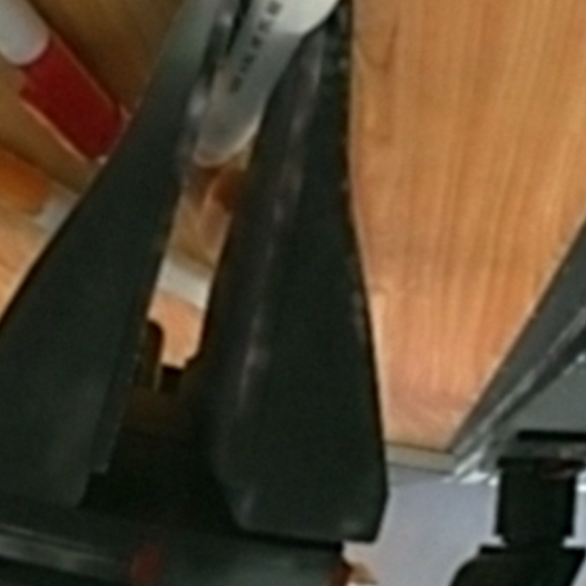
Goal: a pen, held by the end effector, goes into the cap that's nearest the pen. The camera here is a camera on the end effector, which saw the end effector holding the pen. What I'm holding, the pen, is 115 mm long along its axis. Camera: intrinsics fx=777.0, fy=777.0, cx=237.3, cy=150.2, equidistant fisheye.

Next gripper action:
Swing the pen's back end 5 deg to the left and 6 deg away from the viewer, pivoting on its leading end. Move the pen 9.9 mm to the right. Then slide it straight in.
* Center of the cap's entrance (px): (235, 190)
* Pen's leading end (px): (200, 164)
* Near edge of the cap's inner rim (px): (229, 210)
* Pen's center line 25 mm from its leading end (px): (220, 125)
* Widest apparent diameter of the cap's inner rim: 45 px
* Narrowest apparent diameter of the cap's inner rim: 40 px
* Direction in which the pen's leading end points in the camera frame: [-0.20, 0.33, 0.92]
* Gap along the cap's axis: 8.3 mm
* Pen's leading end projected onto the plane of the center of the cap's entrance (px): (196, 179)
